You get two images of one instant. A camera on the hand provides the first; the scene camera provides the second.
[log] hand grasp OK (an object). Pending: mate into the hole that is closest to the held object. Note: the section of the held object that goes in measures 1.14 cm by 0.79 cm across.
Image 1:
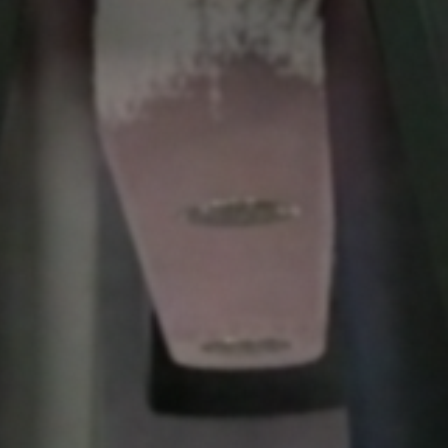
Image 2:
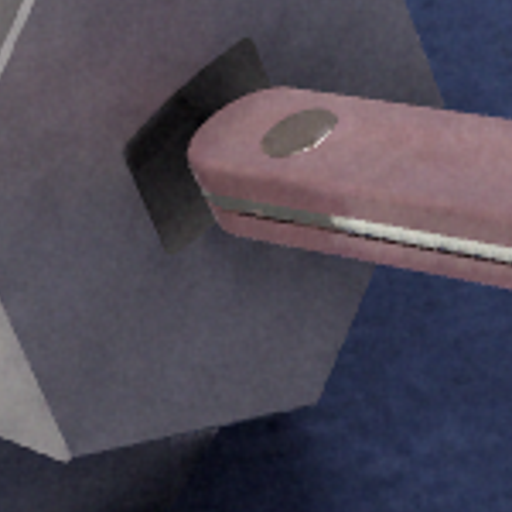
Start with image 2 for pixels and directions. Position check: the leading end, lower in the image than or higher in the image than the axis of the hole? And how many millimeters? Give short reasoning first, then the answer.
Leading end at (222, 154), hole at (209, 146)
Gap along the axis ≈ 1.0 mm
Pushed straight in, it lands at (213, 151)
Its miss has a component of 4.4 px down in the image
Scale that way ≈ 12.19 px/mm
Offset = 4.4 / 12.19 = 0.4 mm
=> lower, 0.4 mm

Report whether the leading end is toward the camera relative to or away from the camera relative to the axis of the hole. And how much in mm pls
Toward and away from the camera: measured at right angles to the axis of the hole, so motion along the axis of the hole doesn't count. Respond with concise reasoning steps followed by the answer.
Image 2: leading end at (222, 154), hole at (209, 146)
Image 1: leading end at (247, 319), hole at (250, 332)
Let g be the gap along the axis, d the offset away from image 2's camera, and s the offset downward in image 2
s ≈ 0.4 mm
In image 2 it looks 1.2 mm out along the axis: 0.71 g + 0.71 d = 1.2
In image 1 it looks -0.2 mm across the axis (right is positive): -0.66 d + 0.75 s = -0.2
Solving: g = 0.9 mm, d = 0.8 mm
=> away, 0.8 mm

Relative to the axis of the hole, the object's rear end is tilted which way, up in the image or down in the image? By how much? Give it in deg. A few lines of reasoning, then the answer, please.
Leading end at (222, 154)
20 mm back along its center line: (390, 183)
If it were straight, that would be at (397, 206)
The difference has a component of 20.2 px up in the image
At about 12.83 px/mm, that's 20.2 / 12.83 = 1.6 mm
Its rear end leans asin(1.6 / 20) = 5° that way, so its leading end points down in the image
=> up, 5°

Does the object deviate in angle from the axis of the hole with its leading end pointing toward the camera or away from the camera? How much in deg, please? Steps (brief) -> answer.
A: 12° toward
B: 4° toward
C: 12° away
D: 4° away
Leading end at (222, 154)
20 mm back along its center line: (390, 183)
If it were straight, that would be at (397, 206)
The difference has a component of 11.8 px toward the camera
At about 8.68 px/mm, that's 11.8 / 8.68 = 1.4 mm
Its rear end leans asin(1.4 / 20) = 4° that way, so its leading end points away from the camera
=> D
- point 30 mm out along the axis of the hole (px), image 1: (246, 211)
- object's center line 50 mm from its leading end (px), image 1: (230, 176)
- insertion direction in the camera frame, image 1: [0.01, 0.49, 0.87]
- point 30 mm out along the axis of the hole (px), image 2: (477, 225)
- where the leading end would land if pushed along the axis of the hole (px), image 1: (247, 322)

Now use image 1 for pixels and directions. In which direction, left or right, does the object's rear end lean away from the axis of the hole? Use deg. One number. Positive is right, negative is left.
-1

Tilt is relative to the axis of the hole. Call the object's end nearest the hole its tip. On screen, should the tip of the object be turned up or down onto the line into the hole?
down

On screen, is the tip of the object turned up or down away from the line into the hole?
up
